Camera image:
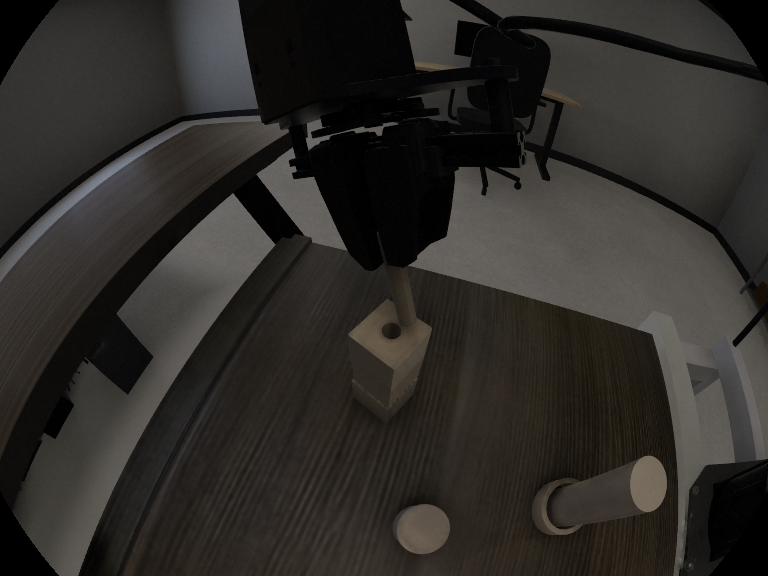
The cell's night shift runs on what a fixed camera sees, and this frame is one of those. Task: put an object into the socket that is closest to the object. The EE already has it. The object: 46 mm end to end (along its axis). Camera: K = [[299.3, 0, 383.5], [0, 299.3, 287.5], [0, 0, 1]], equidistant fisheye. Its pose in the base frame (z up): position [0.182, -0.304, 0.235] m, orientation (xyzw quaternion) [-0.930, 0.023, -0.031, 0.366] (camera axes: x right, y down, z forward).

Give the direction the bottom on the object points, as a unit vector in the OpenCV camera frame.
[0.22, 0.81, 0.54]

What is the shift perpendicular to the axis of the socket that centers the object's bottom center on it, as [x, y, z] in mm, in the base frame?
[-7.5, -1.3, 0.0]

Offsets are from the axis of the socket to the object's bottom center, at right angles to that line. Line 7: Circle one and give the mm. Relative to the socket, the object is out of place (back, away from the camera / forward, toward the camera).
Back, away from the camera, 3 mm

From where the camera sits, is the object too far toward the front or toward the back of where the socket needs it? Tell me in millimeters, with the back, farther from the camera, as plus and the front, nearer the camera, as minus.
+3 mm

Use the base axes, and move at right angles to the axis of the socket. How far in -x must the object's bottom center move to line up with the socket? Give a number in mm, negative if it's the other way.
7

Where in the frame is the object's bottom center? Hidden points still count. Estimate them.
[407, 321]

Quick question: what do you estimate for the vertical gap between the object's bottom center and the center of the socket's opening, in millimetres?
6

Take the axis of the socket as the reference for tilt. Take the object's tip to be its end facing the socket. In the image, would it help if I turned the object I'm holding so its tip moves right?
No

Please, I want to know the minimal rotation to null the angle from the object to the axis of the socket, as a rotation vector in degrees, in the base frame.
[14, 14, 0]

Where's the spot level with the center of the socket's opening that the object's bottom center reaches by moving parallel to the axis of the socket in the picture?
[406, 328]

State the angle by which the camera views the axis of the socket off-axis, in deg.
35

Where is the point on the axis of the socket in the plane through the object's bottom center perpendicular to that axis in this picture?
[392, 323]

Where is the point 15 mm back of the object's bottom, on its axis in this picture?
[402, 295]

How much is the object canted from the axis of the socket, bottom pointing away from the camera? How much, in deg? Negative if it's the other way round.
-11

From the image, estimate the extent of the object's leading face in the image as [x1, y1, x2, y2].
[398, 315, 416, 327]

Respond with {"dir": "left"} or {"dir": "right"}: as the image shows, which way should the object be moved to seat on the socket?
{"dir": "left"}

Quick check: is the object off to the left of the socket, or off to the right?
It's off to the right.
